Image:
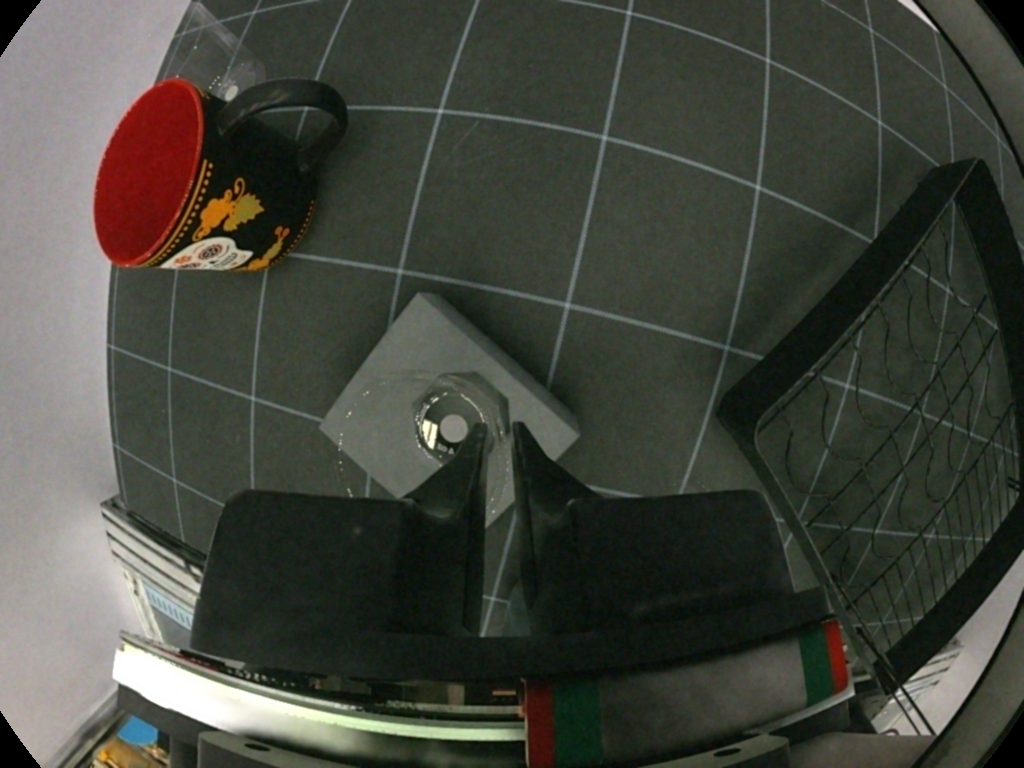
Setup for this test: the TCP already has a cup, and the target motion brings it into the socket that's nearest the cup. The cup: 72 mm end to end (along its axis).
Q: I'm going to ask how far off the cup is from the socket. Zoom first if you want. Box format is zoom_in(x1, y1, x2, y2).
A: zoom_in(340, 330, 580, 570)
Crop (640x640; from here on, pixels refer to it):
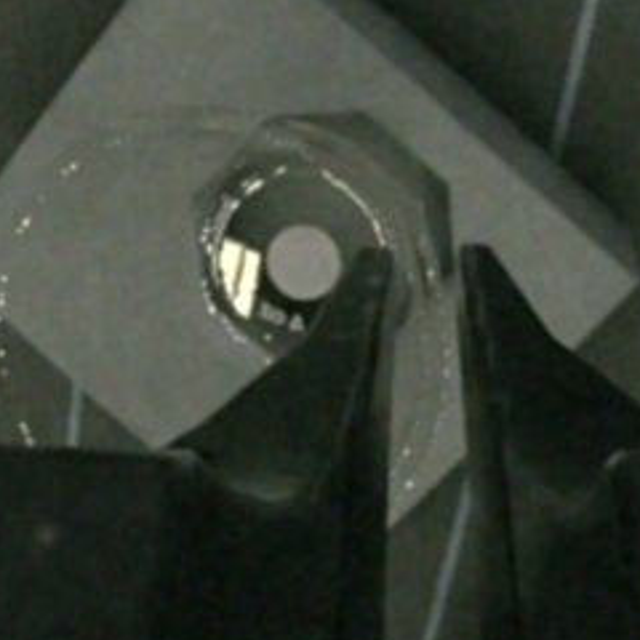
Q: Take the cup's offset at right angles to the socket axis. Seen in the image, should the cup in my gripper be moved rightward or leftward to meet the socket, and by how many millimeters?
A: Rightward, 0.8 mm
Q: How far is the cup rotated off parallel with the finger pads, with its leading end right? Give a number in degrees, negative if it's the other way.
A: 5
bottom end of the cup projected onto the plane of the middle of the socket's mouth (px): (317, 248)
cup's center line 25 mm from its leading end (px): (281, 282)
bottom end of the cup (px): (311, 256)
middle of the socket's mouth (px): (321, 243)
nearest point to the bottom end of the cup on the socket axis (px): (315, 251)
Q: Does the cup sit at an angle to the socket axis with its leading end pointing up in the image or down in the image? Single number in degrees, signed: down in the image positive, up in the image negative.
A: 7
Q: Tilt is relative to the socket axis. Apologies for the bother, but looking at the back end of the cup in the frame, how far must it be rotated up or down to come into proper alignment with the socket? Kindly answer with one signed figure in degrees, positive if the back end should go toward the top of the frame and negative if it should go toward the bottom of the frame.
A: -7°
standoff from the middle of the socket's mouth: 5.9 mm
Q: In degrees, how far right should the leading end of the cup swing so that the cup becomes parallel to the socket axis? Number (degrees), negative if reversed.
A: 1
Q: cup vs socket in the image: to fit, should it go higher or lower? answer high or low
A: high
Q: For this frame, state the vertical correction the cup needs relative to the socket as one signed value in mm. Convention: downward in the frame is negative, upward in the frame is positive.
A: +1.1 mm
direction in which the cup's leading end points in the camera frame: [0.07, -0.07, 0.99]
